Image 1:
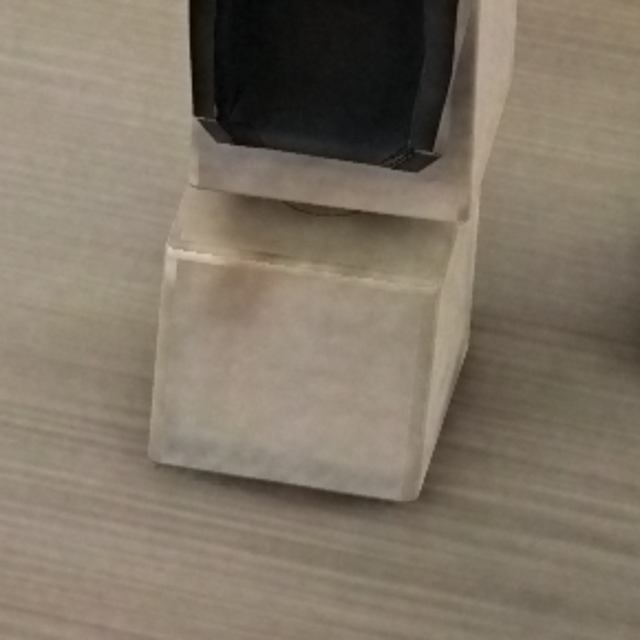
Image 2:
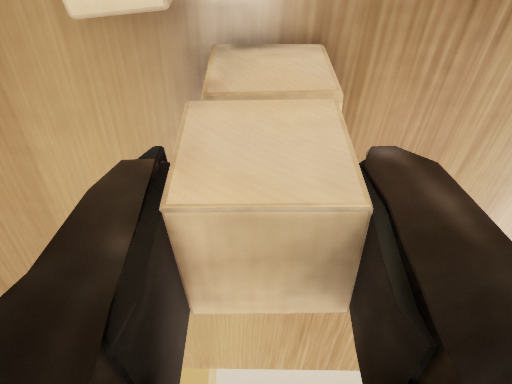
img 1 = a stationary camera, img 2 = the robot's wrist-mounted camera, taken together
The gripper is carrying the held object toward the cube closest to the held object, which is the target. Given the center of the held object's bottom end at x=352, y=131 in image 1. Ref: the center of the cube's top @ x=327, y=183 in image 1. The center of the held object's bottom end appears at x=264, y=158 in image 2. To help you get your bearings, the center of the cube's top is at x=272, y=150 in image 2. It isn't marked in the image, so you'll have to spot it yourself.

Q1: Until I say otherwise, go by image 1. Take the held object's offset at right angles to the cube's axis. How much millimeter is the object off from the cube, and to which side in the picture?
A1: 2.2 mm to the right
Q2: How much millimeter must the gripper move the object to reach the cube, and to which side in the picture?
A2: 2.2 mm to the left
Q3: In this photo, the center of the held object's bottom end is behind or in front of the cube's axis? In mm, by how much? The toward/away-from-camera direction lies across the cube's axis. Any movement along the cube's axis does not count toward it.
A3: 1.8 mm behind
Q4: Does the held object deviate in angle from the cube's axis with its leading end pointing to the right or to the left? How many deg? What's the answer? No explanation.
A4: 1° right
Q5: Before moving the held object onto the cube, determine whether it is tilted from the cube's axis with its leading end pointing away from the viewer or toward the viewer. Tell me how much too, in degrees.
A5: 1° toward
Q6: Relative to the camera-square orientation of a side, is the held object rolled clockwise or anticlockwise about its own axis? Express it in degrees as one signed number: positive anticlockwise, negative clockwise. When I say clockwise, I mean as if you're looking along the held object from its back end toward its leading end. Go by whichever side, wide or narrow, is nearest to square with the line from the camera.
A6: -7
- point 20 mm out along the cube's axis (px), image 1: x=340, y=26
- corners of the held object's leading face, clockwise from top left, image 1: x=237, y=36, x=513, y=74, x=472, y=230, x=186, y=189
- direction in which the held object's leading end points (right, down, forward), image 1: [-0.02, 0.85, 0.53]
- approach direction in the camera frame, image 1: [-0.03, 0.84, 0.55]
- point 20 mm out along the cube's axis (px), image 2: x=277, y=209
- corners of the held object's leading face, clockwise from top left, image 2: x=184, y=100, x=341, y=95, x=328, y=205, x=204, y=208
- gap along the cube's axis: 5.7 mm
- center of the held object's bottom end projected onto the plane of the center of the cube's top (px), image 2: x=264, y=144
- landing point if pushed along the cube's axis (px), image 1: x=348, y=176
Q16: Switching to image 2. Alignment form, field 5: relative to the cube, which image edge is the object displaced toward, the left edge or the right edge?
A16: Left edge
